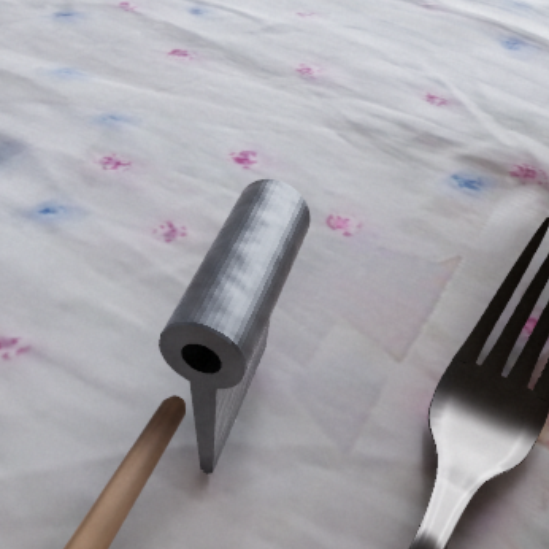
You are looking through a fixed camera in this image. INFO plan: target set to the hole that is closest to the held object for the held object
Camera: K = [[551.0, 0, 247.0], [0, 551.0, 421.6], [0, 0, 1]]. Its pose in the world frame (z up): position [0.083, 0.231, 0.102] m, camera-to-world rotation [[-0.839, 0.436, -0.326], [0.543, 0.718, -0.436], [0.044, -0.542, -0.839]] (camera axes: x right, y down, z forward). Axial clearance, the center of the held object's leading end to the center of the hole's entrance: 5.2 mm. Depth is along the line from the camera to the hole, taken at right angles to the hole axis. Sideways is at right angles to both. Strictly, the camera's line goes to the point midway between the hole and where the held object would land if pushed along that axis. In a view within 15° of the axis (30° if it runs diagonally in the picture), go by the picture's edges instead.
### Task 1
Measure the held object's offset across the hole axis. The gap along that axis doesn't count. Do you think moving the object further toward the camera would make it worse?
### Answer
No
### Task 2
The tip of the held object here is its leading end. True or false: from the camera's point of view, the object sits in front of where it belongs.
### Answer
False
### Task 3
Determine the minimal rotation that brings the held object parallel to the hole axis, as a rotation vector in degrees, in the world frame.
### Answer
[0, 0, 5]
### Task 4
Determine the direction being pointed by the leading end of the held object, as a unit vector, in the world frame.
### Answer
[-0.83, -0.56, 0.00]
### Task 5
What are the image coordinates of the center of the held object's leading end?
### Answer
(178, 400)
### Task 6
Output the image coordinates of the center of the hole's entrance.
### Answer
(201, 359)
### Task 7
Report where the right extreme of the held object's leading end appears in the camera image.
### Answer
(189, 407)
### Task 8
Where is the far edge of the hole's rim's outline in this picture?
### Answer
(195, 370)
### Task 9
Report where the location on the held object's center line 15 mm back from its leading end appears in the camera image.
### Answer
(127, 483)
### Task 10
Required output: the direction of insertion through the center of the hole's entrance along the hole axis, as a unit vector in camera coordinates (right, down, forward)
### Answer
[0.32, -0.79, 0.53]
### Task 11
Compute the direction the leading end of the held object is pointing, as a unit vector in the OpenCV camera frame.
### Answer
[0.39, -0.76, 0.52]
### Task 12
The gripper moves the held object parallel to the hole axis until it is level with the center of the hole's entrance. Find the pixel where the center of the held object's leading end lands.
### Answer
(191, 374)
